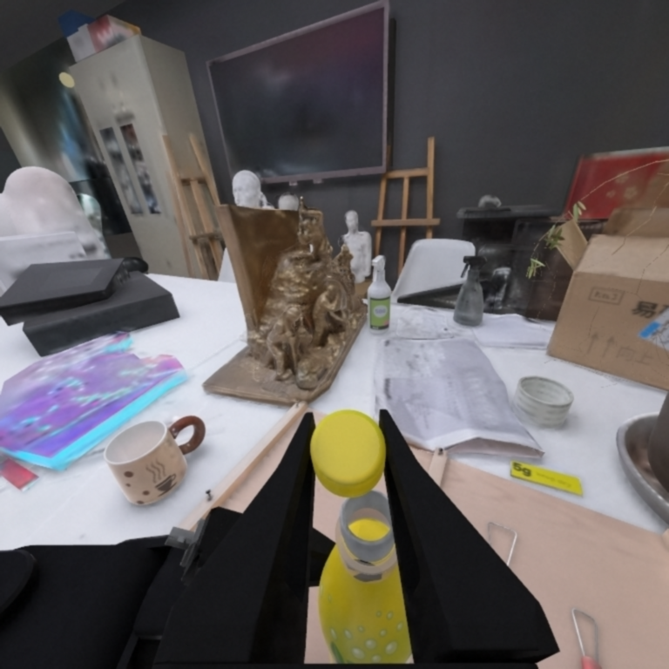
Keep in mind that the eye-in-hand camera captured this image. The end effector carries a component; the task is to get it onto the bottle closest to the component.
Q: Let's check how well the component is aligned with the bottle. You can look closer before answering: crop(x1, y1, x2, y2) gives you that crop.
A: crop(270, 320, 500, 550)
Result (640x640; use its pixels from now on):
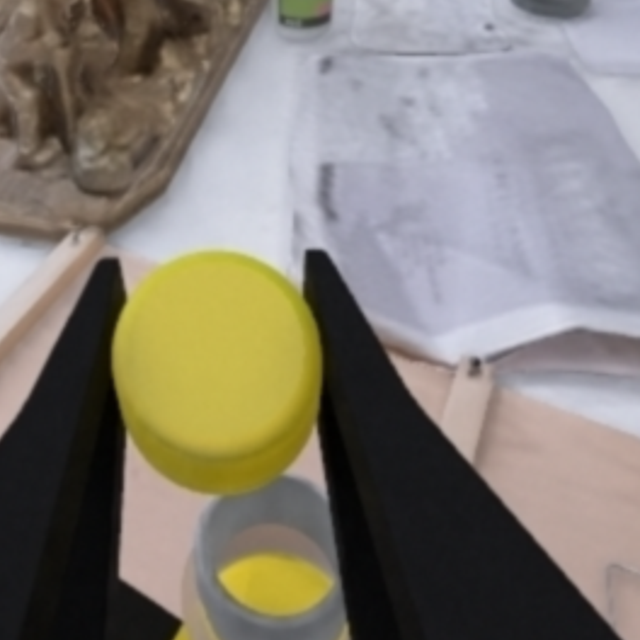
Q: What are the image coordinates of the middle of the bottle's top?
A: [273, 540]
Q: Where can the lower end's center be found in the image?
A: [219, 384]
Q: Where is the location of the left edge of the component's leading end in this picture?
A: [120, 385]
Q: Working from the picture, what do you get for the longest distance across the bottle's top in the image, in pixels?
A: 164 px
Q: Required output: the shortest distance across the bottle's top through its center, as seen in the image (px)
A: 151 px
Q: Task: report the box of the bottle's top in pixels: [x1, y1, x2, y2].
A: [196, 467, 351, 627]
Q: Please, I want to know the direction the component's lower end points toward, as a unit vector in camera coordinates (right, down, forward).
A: [0.07, 0.65, 0.76]
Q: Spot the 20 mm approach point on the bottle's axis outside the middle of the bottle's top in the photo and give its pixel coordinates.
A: [271, 464]
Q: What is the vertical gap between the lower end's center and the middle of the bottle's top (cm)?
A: 2.74 cm
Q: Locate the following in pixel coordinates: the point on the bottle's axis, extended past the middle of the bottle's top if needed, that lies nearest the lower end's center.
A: [271, 432]
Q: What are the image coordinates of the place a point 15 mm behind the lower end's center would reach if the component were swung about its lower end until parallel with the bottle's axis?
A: [214, 316]
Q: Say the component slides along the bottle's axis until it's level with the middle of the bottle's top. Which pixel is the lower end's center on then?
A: [226, 489]
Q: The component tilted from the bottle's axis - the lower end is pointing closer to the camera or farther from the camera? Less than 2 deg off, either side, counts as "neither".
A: farther
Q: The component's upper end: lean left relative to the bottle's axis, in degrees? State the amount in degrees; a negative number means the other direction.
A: -1
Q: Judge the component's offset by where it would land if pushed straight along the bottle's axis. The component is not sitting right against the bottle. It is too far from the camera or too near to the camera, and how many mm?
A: Too far from the camera, by 8.5 mm.
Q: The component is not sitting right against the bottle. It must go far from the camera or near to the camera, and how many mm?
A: Near to the camera, by 8.5 mm.
